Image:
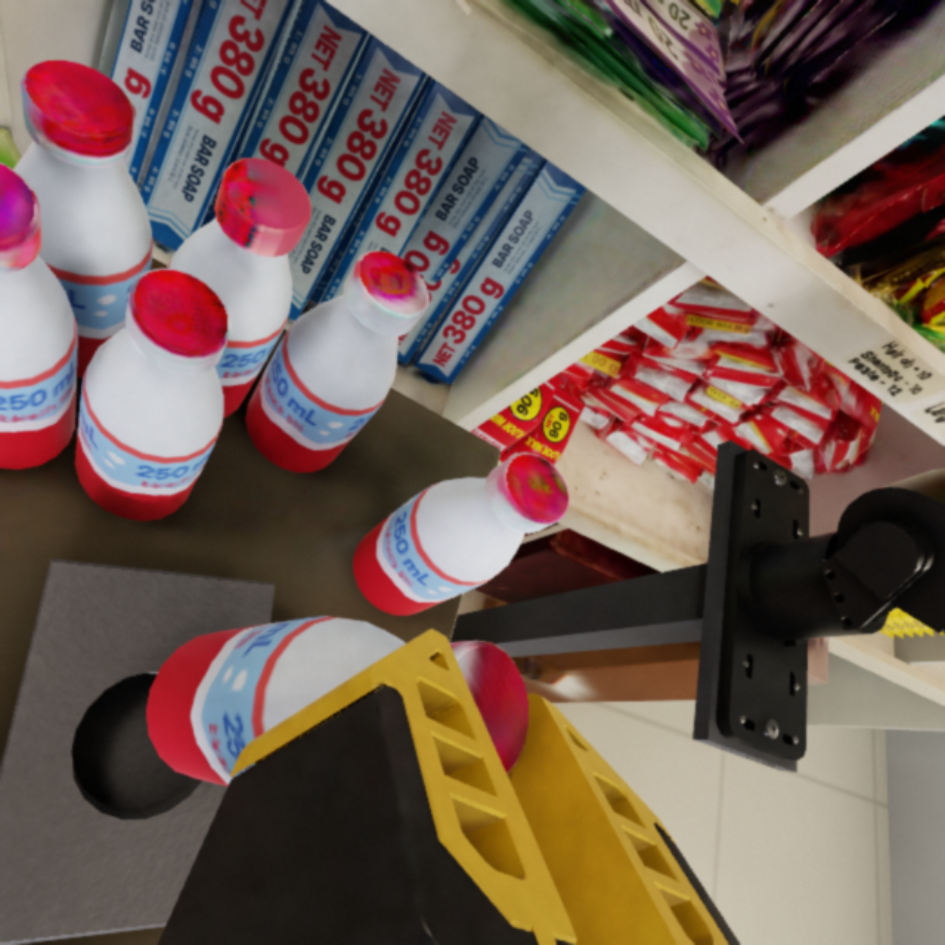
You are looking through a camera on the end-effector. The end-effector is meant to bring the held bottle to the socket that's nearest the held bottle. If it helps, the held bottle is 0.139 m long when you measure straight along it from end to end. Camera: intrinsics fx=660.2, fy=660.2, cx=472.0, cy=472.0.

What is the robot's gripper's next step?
Swing the held bottle's back end 13 deg left, pivoting on its leading end. Shift the held bottle 17 mm left and 13 mm down in the image. Then guide it straight in.
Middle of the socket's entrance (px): [148, 743]
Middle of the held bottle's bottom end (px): [211, 702]
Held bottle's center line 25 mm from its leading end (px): [242, 703]
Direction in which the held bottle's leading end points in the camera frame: [-0.67, 0.23, 0.70]
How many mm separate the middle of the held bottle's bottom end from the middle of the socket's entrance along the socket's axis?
Can't tell exactly from nearly end-on: roughly 0 to 28 mm. A look from the side would help.
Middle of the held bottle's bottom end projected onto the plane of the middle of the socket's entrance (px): [204, 702]
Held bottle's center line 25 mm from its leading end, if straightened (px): [224, 703]
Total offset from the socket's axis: 22 mm
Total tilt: 13 deg
